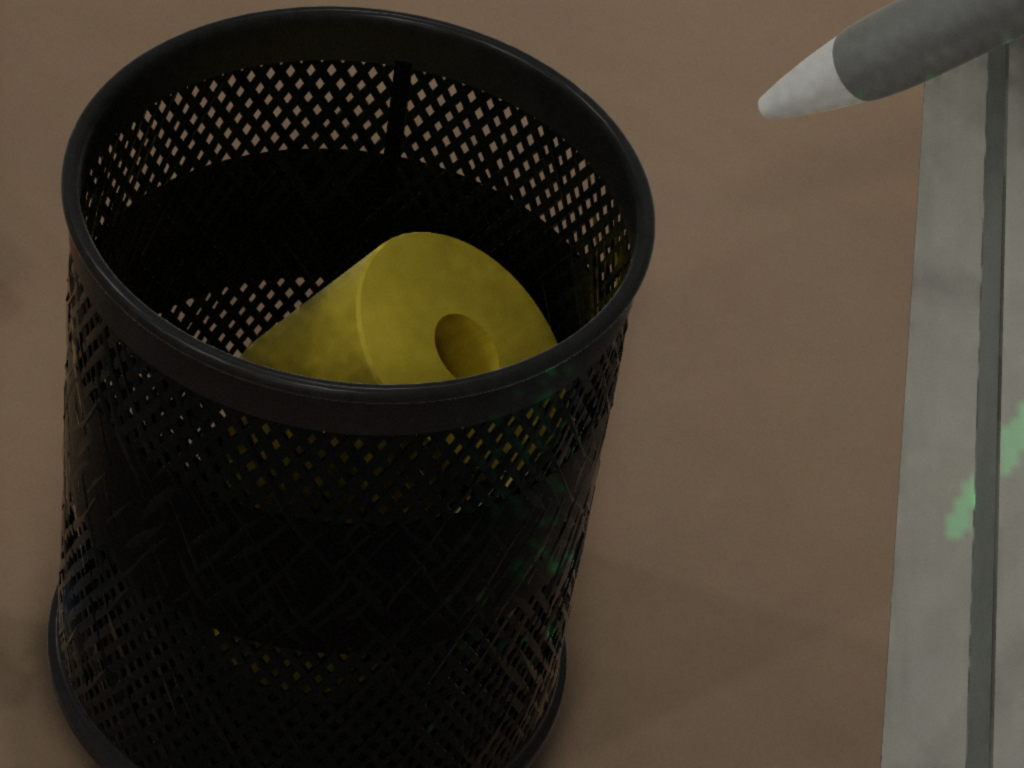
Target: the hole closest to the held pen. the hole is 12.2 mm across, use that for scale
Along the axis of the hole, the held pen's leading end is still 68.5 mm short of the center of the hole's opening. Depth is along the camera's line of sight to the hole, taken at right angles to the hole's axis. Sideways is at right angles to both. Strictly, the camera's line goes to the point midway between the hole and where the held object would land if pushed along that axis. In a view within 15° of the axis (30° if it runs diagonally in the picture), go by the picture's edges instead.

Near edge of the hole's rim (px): (445, 366)
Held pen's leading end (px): (765, 108)
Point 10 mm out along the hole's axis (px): (510, 320)
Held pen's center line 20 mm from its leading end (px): (882, 54)
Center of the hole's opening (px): (467, 350)
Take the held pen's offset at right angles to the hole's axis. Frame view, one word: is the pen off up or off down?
up
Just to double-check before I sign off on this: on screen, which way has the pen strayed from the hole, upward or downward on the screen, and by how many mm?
Upward, 3.5 mm
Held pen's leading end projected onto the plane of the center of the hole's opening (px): (445, 336)
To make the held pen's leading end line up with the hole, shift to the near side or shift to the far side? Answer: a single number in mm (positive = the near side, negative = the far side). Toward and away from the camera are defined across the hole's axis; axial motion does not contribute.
-2.2
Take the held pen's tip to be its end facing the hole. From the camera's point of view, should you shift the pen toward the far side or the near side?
The far side
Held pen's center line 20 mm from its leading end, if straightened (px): (872, 32)
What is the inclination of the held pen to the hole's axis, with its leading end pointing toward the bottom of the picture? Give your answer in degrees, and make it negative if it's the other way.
-9
